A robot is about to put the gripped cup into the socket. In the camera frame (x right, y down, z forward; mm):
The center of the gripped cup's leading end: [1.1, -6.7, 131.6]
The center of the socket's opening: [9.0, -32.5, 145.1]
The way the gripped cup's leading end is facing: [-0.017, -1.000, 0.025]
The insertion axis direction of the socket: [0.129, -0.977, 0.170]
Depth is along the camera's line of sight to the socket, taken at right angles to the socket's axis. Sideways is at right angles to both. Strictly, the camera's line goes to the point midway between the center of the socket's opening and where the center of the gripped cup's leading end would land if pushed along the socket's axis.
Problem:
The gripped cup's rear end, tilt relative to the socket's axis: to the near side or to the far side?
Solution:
Far side
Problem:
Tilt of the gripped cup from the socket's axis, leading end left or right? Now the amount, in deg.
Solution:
Left, 8°
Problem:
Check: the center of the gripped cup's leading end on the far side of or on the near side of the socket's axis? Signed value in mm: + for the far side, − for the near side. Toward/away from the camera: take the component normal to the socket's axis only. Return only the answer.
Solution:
-8.8
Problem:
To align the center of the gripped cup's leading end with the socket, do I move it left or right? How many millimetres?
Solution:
Right, 4.2 mm
